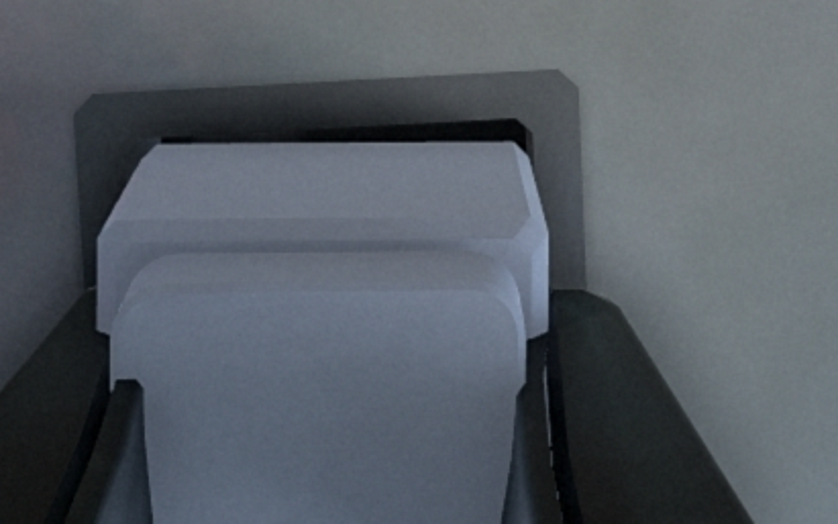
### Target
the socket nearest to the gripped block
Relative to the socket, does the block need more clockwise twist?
No.

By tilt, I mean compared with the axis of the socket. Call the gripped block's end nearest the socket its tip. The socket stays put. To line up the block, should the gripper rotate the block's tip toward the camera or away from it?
Rotate the tip 5.0° toward the camera.
